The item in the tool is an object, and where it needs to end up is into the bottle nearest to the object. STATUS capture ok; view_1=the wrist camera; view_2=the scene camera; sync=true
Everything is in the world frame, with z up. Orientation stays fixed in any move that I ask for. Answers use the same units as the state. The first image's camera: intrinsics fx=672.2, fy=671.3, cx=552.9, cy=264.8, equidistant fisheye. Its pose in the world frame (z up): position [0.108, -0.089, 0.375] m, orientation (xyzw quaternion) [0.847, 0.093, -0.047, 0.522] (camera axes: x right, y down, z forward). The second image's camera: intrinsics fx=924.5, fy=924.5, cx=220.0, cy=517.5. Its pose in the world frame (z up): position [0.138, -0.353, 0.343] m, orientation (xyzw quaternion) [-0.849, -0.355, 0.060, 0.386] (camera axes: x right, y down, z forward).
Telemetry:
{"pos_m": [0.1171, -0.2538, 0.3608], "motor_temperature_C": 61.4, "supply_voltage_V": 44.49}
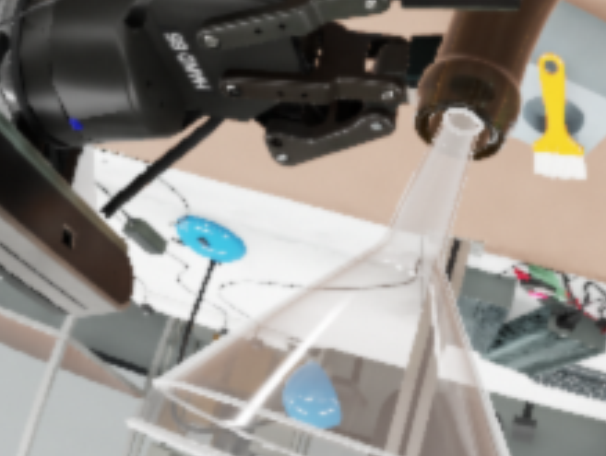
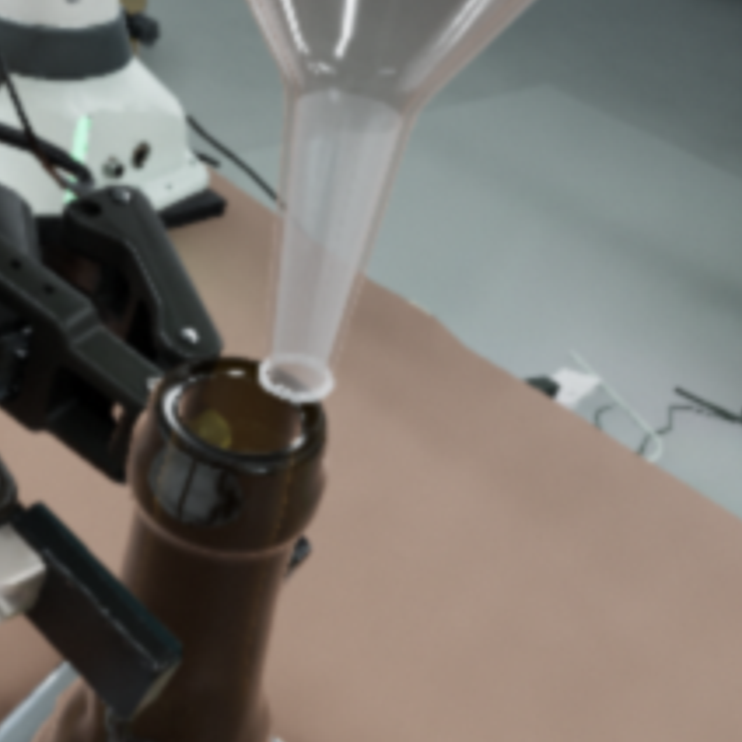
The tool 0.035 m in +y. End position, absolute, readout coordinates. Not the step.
[0.1171, -0.2188, 0.3608]

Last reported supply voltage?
44.49 V
